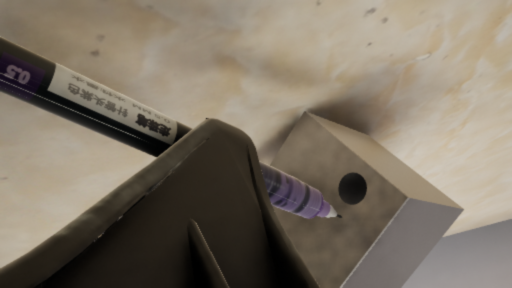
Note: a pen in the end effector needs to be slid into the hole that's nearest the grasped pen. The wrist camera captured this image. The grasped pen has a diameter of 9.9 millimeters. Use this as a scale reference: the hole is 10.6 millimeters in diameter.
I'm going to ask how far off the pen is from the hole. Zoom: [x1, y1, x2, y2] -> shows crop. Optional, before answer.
[240, 118, 410, 288]
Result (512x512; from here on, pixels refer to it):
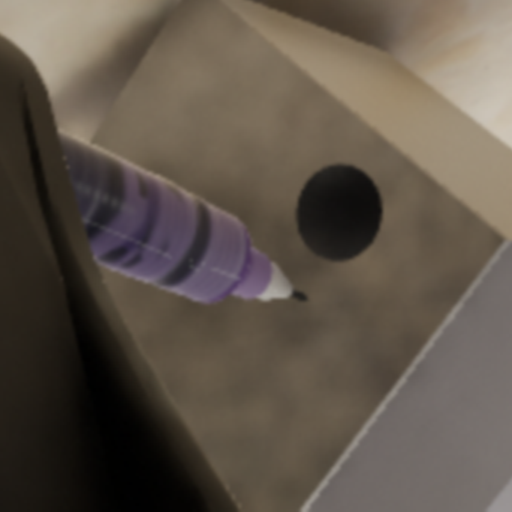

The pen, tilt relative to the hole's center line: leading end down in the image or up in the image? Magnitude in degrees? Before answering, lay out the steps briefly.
Leading end at (306, 299)
30 mm back along its center line: (113, 212)
If it were straight, that would be at (132, 280)
The difference has a component of 62.8 px up in the image
At about 10.85 px/mm, that's 62.8 / 10.85 = 5.8 mm
Its tail end leans asin(5.8 / 30) = 11° that way, so its leading end points down in the image
Answer: 11° down

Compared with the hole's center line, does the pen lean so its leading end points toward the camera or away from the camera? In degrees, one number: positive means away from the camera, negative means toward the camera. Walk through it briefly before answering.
If it were straight, the pen would be seen about 32° from end-on
It's seen about 40° from end-on
Its tail end leans 40 - 32 = 8° away from the camera, so its leading end points toward the camera
Answer: -8

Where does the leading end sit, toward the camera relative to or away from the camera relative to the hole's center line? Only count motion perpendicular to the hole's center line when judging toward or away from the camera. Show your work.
Leading end at (306, 299), hole at (338, 212)
Gap along the axis ≈ 2.3 mm
Pushed straight in, it lands at (318, 300)
Its miss has a component of 8.1 px away from the camera
Scale that way ≈ 8.12 px/mm
Offset = 8.1 / 8.12 = 1.0 mm
Answer: Away
